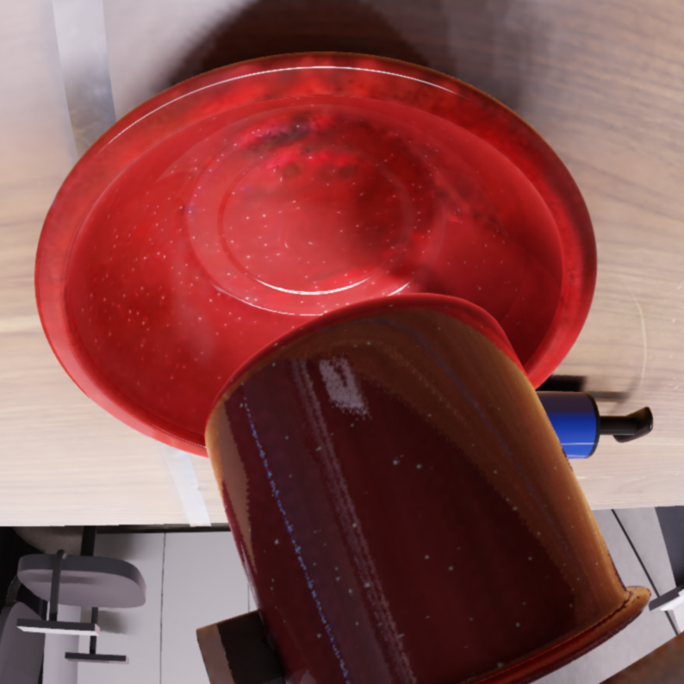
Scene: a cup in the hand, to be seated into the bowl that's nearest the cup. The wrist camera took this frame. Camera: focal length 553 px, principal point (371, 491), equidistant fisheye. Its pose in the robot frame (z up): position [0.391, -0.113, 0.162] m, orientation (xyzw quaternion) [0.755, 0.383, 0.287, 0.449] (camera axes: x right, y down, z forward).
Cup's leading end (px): (350, 379)
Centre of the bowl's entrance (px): (318, 335)
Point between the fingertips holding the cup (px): (265, 611)
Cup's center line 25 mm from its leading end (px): (384, 463)
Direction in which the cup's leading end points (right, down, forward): [-0.35, -0.91, 0.23]
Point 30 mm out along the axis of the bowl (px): (322, 422)
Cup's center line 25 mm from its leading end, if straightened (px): (357, 461)
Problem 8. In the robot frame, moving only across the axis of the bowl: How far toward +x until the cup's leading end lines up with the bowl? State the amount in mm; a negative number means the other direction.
-3
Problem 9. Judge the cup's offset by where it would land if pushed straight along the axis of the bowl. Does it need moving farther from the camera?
Yes.
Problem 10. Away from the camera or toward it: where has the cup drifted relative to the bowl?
Toward it
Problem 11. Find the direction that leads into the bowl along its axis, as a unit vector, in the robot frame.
[0.00, 0.00, -1.00]
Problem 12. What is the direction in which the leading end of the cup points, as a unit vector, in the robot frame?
[-0.30, -0.13, -0.94]
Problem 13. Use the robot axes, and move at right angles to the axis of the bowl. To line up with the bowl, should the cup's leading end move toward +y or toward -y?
-y
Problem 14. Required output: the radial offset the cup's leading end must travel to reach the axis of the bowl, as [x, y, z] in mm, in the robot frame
[-2.8, -7.7, 0.0]
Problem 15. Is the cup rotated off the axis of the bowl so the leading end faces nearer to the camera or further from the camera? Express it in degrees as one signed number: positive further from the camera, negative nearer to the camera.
-11
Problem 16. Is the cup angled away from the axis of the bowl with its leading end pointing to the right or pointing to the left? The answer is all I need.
Left
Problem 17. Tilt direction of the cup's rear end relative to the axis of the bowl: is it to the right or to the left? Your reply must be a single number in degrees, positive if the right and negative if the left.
16
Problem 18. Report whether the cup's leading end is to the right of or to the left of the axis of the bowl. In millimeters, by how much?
8 mm right
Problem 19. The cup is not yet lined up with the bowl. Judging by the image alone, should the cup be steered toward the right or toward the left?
Toward the left
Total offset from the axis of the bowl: 8 mm
